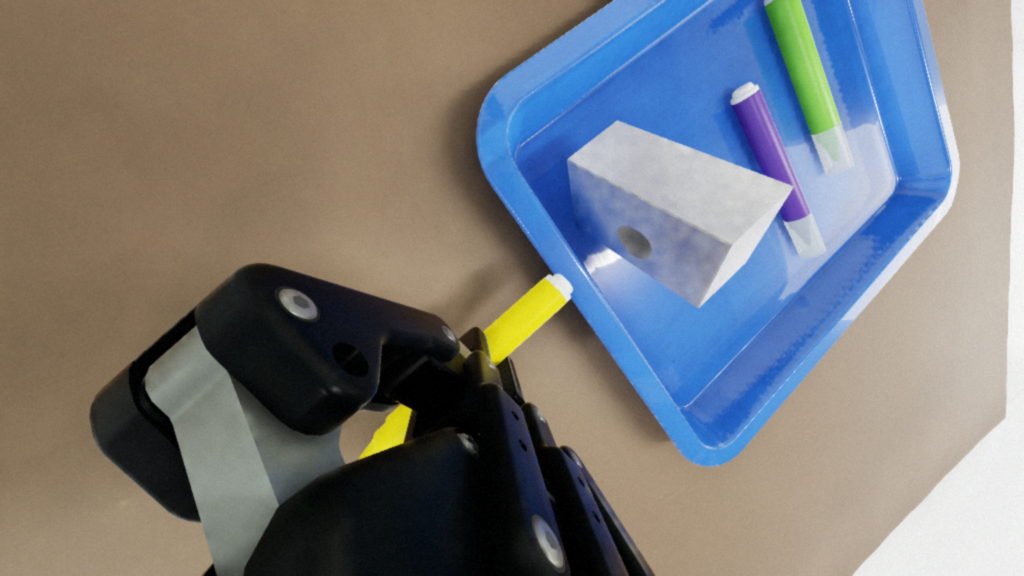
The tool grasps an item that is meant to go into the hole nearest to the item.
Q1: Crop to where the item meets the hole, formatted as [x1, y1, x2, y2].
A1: [460, 170, 710, 420]
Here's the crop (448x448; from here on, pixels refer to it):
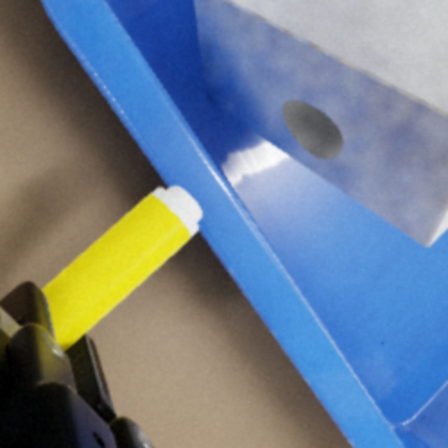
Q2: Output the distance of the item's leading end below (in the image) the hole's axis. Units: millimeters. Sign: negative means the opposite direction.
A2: -6.9
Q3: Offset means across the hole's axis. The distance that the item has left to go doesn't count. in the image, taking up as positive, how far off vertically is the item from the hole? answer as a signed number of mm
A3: +6.9 mm
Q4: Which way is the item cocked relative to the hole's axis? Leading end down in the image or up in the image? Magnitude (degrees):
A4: 1 degree up
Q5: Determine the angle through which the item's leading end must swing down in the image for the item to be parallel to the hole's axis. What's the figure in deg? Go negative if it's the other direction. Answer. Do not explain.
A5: 1
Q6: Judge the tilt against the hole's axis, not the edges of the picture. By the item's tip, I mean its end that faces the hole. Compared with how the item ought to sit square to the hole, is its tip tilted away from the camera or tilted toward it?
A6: Toward it
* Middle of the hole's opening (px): (311, 130)
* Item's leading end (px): (190, 199)
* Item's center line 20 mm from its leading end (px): (132, 251)
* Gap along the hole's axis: 37.7 mm
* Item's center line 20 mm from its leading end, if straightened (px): (131, 249)
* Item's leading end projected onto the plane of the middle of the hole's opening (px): (294, 110)
